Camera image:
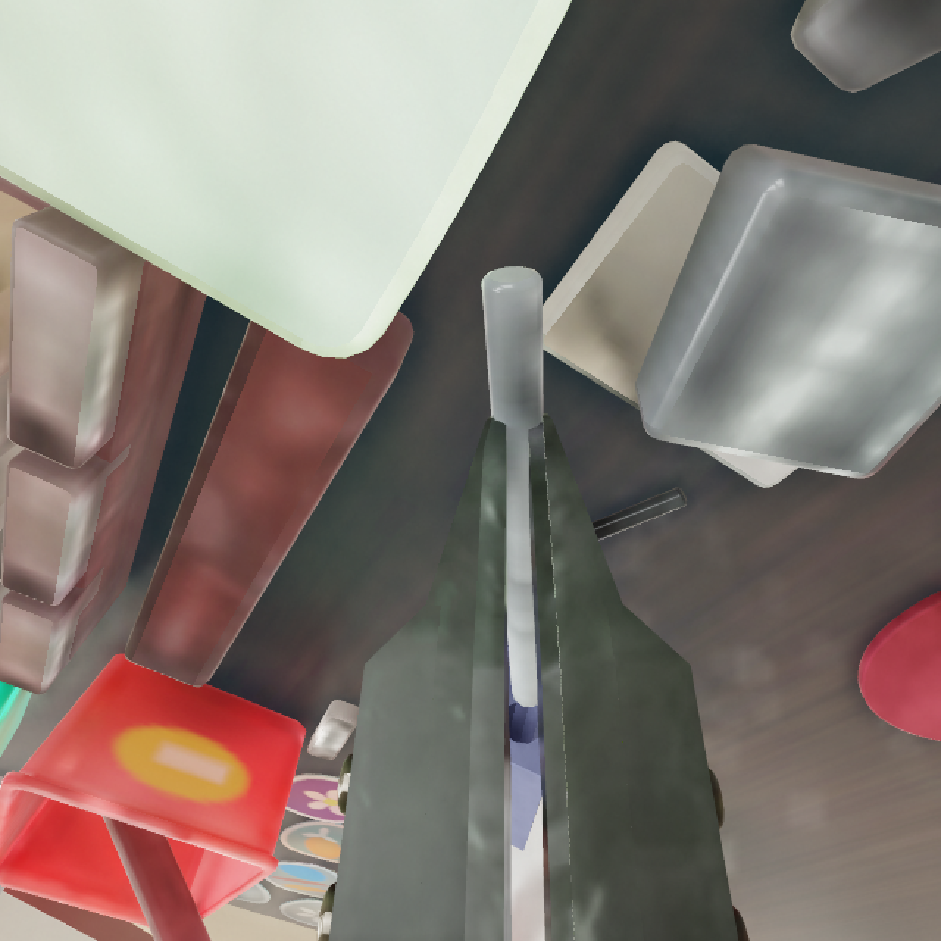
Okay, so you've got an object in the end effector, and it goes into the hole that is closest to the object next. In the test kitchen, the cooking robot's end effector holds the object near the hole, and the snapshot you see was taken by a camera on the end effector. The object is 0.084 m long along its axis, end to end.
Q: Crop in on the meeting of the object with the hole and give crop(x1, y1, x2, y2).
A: crop(430, 560, 660, 790)
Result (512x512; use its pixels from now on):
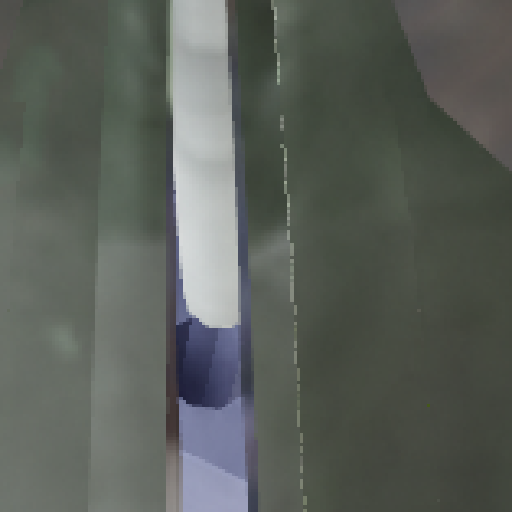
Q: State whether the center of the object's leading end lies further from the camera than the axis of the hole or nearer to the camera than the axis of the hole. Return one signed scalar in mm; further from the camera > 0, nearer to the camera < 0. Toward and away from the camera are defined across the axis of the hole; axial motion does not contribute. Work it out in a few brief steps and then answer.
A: Leading end at (220, 298), hole at (205, 361)
Gap along the axis ≈ 14.3 mm
Pushed straight in, it lands at (202, 377)
Its miss has a component of 16.3 px nearer to the camera
Scale that way ≈ 9.81 px/mm
Offset = 16.3 / 9.81 = 1.7 mm
Answer: -1.7
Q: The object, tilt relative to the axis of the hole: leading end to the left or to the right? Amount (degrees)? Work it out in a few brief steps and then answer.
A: Leading end at (220, 298)
30 mm back along its center line: (211, 82)
If it were straight, that would be at (268, 82)
The difference has a component of 55.9 px to the left
At about 13.49 px/mm, that's 55.9 / 13.49 = 4.1 mm
Its tail end leans asin(4.1 / 30) = 8° that way, so its leading end points to the right
Answer: Right, 8°
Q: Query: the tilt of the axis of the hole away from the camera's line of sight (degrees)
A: 29°
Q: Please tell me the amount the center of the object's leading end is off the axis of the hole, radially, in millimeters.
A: 1.7 mm
